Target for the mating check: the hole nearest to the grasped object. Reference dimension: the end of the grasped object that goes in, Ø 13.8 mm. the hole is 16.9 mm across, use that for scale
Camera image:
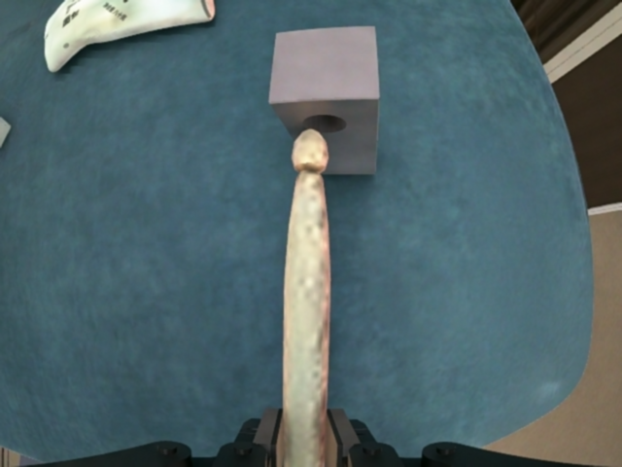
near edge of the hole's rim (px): (325, 114)

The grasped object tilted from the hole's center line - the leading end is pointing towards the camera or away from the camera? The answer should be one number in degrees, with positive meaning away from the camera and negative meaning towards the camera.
4

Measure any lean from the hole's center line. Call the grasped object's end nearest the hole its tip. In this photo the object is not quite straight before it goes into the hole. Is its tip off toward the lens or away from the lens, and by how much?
Away from the lens, 4°
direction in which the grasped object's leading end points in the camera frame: [0.02, -0.99, 0.14]
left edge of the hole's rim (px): (302, 123)
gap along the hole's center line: 1.4 mm
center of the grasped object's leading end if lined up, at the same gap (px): (324, 127)
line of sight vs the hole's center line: 66°

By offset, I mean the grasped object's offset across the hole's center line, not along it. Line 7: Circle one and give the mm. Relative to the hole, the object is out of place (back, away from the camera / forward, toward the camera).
Back, away from the camera, 3.1 mm

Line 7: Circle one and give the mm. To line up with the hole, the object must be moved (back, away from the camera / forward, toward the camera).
Forward, toward the camera, 3.1 mm
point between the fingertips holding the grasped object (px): (304, 438)
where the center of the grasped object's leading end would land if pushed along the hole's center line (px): (310, 127)

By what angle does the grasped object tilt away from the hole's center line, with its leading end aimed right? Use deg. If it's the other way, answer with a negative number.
-1
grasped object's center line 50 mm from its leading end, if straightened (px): (305, 260)
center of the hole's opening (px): (324, 124)
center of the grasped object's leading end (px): (310, 130)
